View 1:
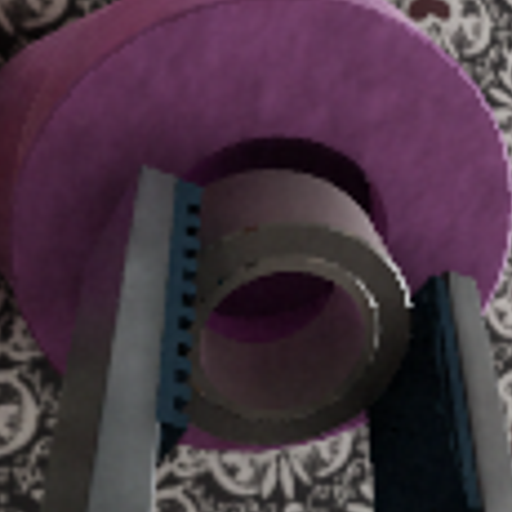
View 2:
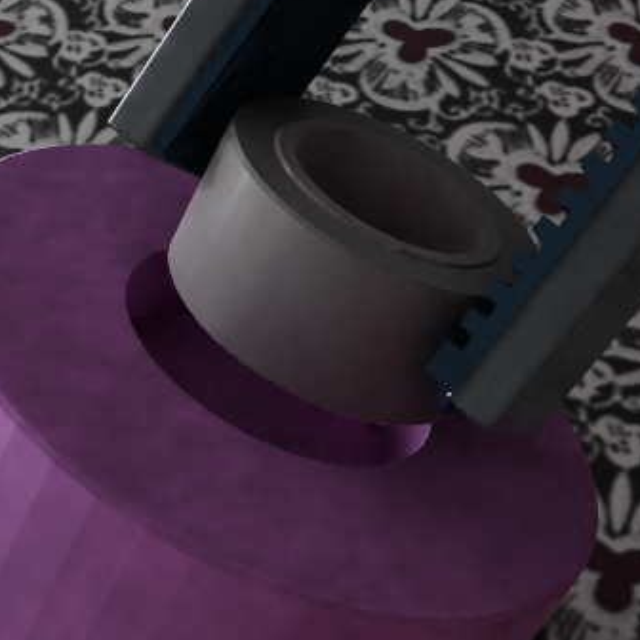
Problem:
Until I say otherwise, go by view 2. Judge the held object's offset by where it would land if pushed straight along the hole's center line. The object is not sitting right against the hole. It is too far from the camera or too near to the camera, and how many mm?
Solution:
Too far from the camera, by 3.2 mm.

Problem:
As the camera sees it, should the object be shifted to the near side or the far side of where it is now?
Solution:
the near side

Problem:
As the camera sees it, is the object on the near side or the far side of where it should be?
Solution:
the far side

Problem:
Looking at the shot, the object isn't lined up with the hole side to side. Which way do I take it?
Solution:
Left
